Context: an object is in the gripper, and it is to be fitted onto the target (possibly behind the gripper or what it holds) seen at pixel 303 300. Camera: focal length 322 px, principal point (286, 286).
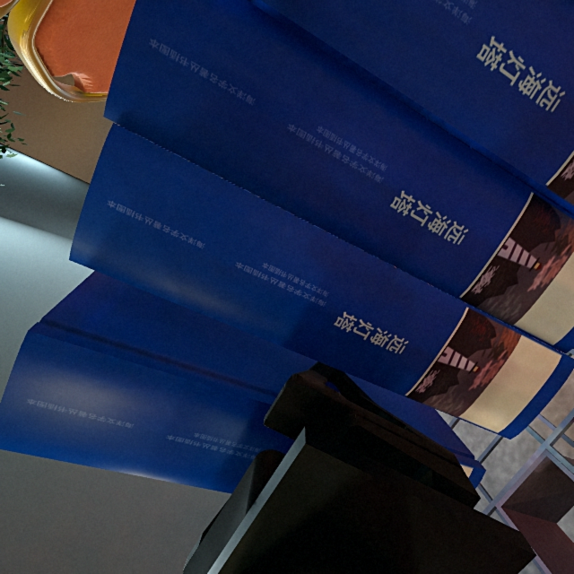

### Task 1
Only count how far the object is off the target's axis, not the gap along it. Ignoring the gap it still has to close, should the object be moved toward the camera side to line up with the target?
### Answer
No

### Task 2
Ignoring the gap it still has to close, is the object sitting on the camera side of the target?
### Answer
Yes

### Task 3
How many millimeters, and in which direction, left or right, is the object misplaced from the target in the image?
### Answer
2 mm, left

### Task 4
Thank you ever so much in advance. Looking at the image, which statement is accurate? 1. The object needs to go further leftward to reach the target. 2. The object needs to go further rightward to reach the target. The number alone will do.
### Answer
2

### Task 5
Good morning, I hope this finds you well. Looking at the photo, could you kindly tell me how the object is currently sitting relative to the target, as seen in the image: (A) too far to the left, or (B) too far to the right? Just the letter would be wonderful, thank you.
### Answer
A

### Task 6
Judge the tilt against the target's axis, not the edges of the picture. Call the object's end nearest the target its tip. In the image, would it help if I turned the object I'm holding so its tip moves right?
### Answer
No

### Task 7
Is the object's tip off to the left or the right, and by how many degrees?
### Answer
The right, 2°

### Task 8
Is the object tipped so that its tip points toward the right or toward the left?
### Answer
Its tip points toward the right.
